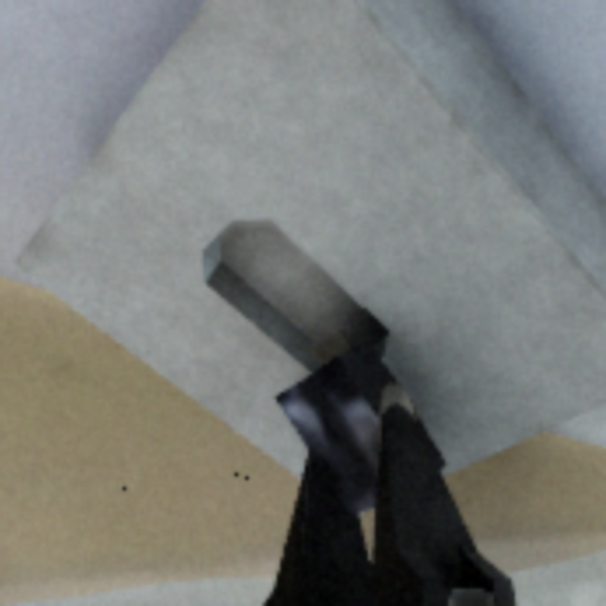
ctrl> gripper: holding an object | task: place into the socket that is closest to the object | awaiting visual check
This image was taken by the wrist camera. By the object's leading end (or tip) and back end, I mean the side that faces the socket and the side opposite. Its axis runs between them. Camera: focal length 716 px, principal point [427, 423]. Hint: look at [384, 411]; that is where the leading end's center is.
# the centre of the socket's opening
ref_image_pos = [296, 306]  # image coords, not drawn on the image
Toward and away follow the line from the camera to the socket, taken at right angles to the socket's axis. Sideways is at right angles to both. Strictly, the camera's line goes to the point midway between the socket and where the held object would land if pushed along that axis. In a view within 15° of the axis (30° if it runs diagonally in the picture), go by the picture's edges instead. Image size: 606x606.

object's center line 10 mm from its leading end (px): [353, 435]
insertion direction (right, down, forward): [0.19, -0.71, 0.68]
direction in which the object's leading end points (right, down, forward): [0.50, -0.42, 0.76]
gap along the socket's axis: 6 mm
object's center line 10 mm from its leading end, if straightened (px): [371, 451]
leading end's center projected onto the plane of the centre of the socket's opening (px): [392, 388]
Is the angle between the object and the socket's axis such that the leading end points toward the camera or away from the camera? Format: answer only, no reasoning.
away
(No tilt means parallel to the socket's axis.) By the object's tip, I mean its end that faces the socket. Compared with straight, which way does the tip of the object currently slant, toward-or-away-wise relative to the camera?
Away from the camera
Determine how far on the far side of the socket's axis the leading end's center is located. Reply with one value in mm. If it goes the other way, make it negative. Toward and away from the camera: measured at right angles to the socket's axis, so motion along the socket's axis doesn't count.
10
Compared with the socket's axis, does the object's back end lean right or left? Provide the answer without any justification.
left
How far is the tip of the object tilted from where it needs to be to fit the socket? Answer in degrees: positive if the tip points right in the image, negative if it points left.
+24°
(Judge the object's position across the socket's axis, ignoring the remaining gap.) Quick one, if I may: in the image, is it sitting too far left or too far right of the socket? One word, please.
right
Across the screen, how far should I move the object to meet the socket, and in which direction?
22 mm to the left
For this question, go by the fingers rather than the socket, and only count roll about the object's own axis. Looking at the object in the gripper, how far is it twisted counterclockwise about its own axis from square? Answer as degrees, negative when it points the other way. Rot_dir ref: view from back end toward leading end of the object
1
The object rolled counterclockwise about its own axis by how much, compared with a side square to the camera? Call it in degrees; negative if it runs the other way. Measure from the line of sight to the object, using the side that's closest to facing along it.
-7
